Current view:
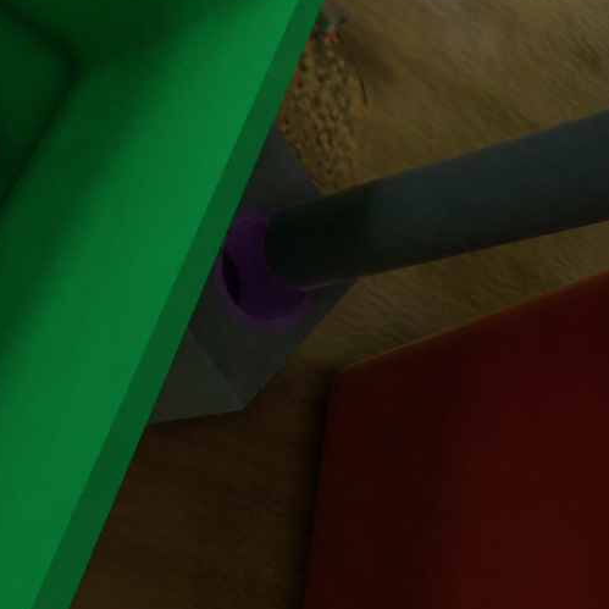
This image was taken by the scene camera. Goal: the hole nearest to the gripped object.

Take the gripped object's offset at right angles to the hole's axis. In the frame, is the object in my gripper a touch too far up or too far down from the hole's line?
up

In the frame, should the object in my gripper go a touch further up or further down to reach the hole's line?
down

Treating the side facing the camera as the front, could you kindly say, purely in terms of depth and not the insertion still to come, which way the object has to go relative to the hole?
Toward the front

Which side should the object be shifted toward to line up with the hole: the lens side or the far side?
the lens side
